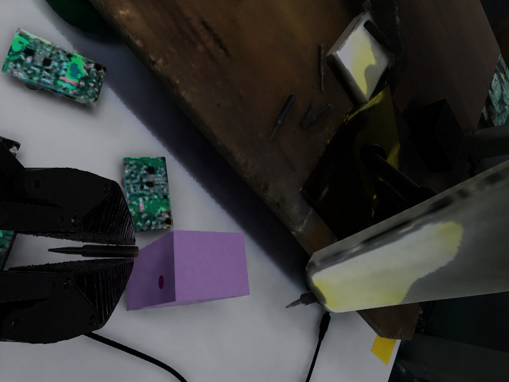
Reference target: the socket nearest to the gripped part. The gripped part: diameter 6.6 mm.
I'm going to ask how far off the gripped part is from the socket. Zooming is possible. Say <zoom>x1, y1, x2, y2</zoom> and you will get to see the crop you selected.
<zoom>40, 170, 170, 300</zoom>
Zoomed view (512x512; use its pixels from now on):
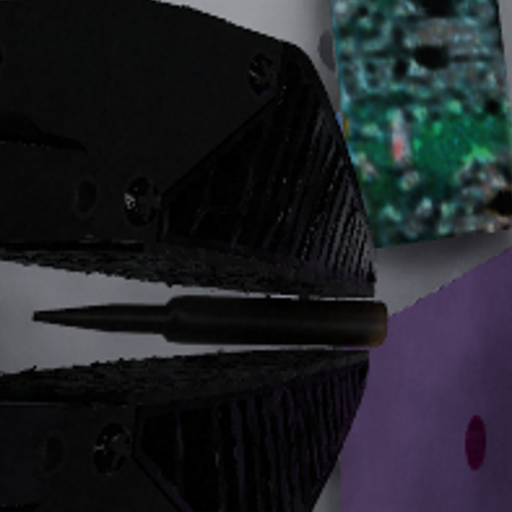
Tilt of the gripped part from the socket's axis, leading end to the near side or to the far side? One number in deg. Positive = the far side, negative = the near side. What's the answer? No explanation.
0
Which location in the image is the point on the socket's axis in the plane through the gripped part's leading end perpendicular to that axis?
(367, 448)
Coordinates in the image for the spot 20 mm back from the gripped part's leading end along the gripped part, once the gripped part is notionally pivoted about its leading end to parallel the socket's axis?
(237, 323)
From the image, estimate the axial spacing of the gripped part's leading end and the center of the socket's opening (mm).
16.6 mm
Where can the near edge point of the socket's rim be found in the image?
(484, 443)
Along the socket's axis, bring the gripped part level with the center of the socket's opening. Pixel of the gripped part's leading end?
(488, 324)
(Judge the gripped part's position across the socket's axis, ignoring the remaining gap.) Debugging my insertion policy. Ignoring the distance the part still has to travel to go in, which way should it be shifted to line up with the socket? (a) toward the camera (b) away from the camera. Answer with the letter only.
b
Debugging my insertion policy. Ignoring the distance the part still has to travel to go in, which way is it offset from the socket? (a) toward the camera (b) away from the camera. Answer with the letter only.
a
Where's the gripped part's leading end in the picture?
(381, 323)
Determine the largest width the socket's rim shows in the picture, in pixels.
50 px
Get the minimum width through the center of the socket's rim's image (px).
18 px
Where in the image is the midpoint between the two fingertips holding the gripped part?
(341, 323)
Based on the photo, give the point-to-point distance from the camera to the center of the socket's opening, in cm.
22.1 cm
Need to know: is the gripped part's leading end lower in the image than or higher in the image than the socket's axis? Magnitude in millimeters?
Higher, 17.9 mm
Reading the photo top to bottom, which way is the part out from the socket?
Toward the top
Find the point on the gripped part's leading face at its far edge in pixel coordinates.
(373, 324)
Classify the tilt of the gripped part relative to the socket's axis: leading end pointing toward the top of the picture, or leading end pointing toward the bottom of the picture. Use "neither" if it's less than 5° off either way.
neither
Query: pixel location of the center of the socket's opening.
(475, 442)
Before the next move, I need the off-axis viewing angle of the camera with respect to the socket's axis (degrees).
68°
